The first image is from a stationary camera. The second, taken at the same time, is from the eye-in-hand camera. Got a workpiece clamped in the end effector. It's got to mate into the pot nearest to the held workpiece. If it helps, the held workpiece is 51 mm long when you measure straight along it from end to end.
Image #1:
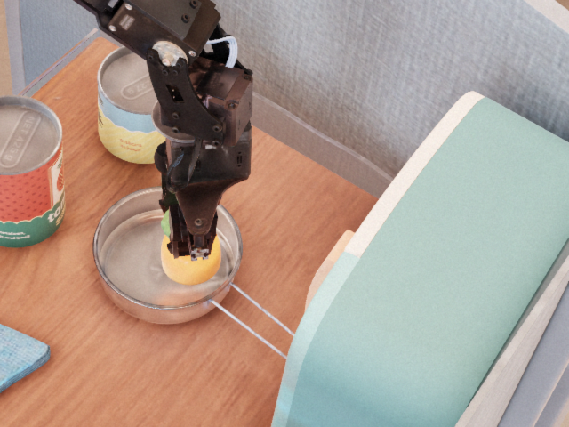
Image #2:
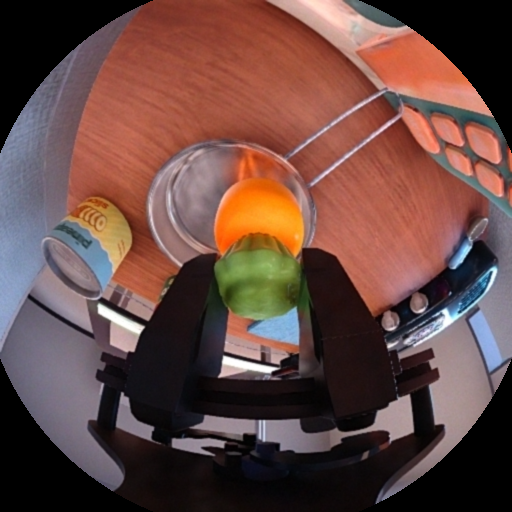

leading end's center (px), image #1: (191,261)
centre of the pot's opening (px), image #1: (168,244)
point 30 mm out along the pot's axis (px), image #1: (169,217)
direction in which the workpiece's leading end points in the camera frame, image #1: [-0.02, 0.60, 0.80]
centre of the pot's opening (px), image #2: (227,229)
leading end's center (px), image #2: (259,212)
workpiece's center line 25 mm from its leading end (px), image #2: (258,248)
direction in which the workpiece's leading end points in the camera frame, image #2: [0.02, -0.72, 0.69]
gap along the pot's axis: 6 mm
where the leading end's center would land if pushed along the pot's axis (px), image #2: (259,207)
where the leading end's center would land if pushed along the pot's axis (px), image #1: (191,266)

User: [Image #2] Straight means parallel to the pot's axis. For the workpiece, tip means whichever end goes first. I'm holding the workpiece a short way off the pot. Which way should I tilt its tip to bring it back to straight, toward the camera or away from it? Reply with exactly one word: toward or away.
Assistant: away

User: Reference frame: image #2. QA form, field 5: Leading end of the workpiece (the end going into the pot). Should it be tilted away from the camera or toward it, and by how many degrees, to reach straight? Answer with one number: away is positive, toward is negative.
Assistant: 5°

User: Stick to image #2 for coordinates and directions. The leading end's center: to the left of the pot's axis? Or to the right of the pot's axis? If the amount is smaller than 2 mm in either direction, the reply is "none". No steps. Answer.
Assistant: right

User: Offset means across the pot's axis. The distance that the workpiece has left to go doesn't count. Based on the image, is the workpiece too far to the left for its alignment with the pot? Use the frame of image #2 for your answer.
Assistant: No

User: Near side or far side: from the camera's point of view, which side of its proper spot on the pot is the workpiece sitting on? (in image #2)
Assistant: Near side

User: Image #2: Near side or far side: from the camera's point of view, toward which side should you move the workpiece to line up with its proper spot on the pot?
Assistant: Far side
